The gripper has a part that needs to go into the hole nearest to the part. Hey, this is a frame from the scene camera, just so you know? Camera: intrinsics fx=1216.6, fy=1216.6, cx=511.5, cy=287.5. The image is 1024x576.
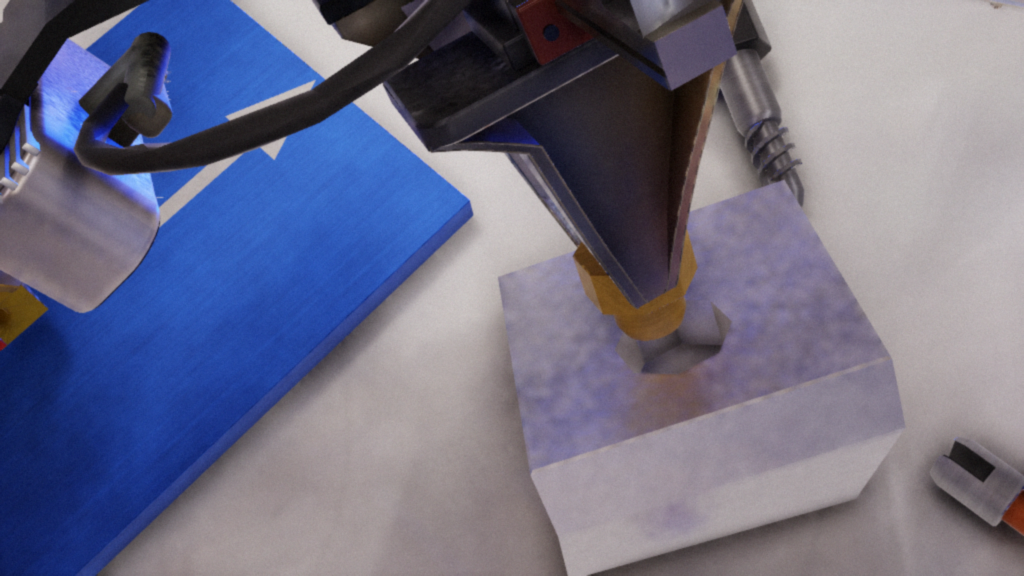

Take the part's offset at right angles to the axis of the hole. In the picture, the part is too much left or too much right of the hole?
Too much left
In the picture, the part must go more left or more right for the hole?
More right
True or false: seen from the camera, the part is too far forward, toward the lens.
False
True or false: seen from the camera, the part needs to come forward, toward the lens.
True
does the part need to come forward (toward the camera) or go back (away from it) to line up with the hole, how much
forward, 6.5 mm
